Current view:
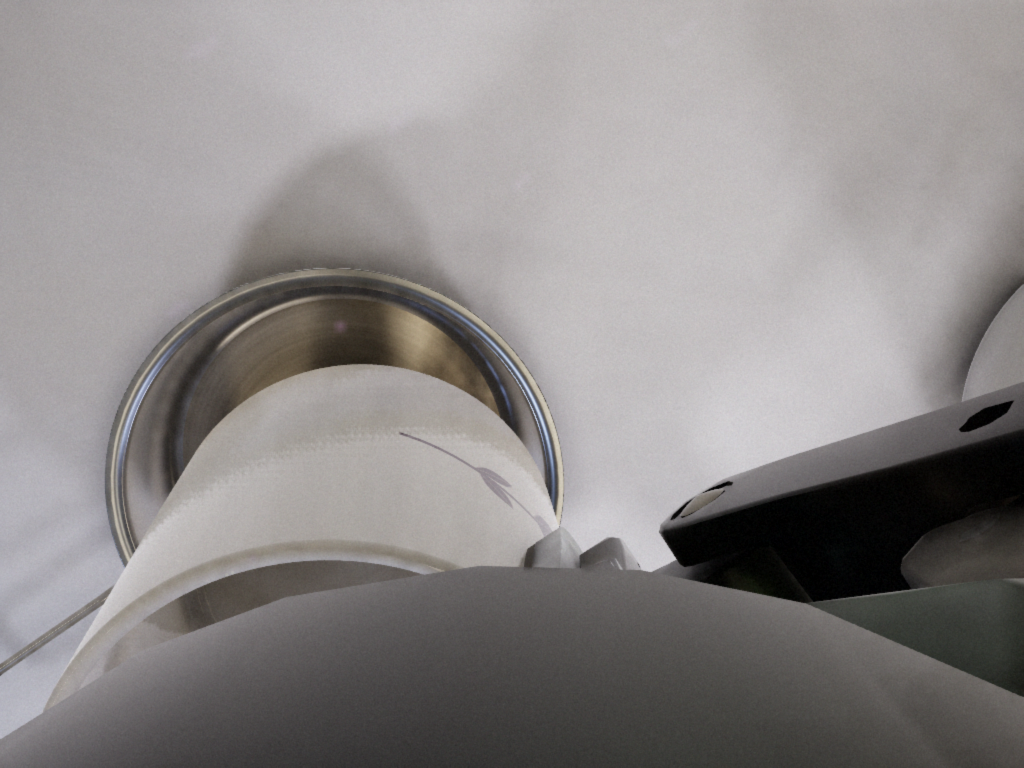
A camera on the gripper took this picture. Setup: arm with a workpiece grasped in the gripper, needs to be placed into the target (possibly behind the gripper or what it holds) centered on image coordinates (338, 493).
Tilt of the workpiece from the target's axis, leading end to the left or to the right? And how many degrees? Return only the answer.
0 degrees

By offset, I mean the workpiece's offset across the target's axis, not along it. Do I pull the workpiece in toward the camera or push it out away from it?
Pull it in toward the camera, 9.3 mm.

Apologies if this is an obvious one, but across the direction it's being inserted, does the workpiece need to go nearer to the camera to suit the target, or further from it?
nearer

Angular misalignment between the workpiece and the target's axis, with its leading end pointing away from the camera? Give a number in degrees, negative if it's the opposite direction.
0

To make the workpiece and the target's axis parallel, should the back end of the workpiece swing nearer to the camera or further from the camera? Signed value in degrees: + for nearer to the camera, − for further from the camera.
0

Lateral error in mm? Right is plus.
7.4 mm

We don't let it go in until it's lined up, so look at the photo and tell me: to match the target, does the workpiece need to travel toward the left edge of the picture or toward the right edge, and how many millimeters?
Toward the left edge, 7.4 mm

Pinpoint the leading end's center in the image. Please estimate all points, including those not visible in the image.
[365, 550]

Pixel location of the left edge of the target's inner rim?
[118, 463]

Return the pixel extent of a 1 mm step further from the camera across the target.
4.4

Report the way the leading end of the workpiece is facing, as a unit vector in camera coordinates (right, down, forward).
[-0.07, -0.25, 0.97]

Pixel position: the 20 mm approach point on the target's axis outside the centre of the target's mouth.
[331, 528]

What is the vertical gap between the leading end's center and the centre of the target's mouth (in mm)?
7.0 mm

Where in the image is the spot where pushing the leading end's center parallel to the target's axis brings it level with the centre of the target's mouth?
[366, 537]
